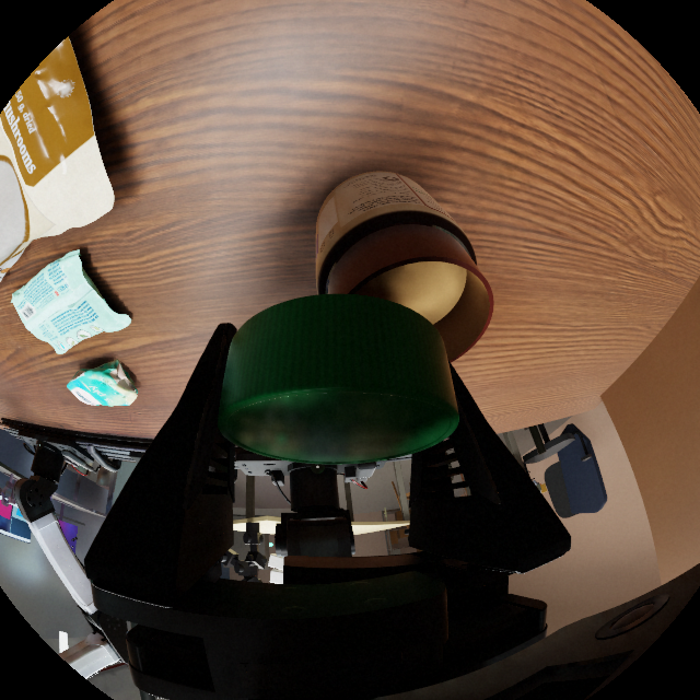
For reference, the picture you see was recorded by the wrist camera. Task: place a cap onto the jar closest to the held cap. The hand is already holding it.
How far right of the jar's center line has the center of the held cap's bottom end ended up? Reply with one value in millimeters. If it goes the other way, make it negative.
-28

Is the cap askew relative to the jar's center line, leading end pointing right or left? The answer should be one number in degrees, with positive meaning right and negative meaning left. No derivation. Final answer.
5

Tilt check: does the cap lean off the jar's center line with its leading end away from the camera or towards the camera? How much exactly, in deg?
towards, 5°

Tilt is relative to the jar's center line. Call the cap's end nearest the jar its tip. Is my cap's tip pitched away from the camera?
No.

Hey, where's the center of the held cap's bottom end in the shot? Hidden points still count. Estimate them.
(337, 370)

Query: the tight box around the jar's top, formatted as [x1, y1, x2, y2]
[331, 256, 493, 377]

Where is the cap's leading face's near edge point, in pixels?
(300, 296)

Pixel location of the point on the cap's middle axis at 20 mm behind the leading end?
(338, 431)

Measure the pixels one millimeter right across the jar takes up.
2.8

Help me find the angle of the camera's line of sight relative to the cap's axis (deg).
60°

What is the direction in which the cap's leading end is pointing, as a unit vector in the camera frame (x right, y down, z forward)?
[-0.04, -0.83, 0.56]

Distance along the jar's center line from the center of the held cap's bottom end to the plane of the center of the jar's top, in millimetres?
12 mm

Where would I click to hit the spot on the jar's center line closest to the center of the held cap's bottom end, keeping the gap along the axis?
(425, 356)

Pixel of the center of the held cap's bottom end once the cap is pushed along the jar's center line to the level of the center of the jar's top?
(334, 341)
